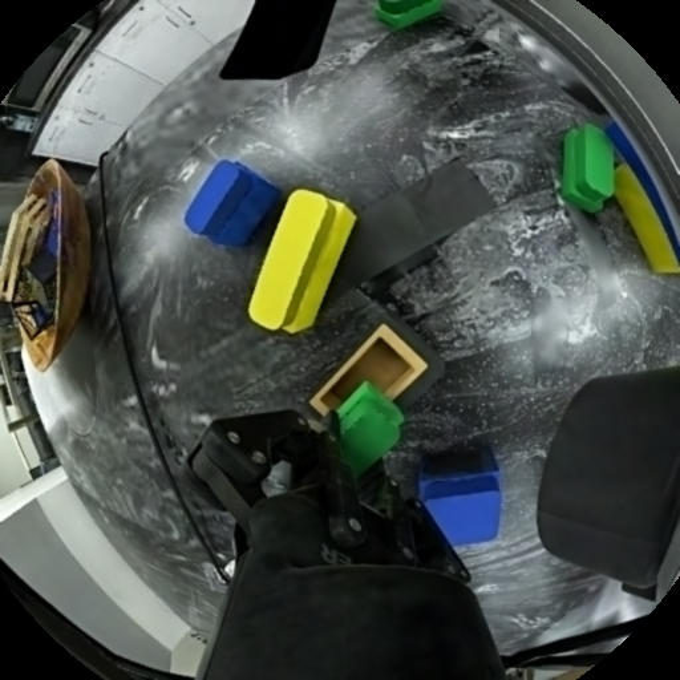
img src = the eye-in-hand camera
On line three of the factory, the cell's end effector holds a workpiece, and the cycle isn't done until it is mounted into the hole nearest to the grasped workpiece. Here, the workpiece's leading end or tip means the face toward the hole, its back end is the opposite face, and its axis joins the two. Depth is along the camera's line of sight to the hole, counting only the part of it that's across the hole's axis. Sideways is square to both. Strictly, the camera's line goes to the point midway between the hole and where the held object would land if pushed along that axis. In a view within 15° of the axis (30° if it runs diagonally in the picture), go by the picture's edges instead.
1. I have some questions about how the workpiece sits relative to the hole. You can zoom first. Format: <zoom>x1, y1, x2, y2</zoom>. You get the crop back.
<zoom>250, 270, 530, 550</zoom>
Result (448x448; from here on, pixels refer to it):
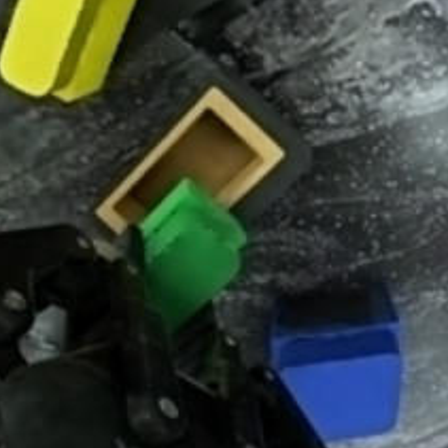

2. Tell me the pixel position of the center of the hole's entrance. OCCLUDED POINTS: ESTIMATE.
(184, 186)

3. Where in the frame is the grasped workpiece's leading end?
(162, 251)

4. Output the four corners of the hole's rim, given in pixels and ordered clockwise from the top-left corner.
(208, 105), (265, 160), (163, 255), (110, 207)

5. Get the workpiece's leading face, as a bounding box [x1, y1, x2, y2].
[87, 176, 240, 316]

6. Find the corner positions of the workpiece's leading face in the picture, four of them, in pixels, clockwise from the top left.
(186, 176), (240, 222), (141, 316), (87, 277)

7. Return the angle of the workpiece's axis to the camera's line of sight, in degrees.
26 degrees

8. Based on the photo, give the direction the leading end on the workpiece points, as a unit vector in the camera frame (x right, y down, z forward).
[0.01, -0.16, 0.99]

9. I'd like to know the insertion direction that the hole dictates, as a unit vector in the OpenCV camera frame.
[0.27, -0.18, 0.95]

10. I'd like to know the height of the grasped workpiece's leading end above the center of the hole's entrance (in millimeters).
9.0 mm

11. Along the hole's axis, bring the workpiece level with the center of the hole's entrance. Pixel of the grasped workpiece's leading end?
(167, 242)

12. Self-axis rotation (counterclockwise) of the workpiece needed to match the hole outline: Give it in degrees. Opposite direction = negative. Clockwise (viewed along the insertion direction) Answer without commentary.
0

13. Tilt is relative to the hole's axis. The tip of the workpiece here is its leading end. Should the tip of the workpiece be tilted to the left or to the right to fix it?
The tip should be tilted to the right.

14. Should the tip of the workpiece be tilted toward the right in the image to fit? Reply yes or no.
yes

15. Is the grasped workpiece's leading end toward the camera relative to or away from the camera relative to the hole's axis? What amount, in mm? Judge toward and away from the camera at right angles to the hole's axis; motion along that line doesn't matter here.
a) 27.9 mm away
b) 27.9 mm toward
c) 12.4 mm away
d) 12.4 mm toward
a

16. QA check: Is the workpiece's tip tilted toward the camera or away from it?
The tip is tilted 8° away from the camera.

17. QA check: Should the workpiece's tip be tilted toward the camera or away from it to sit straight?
The tip should be tilted 8° toward the camera.
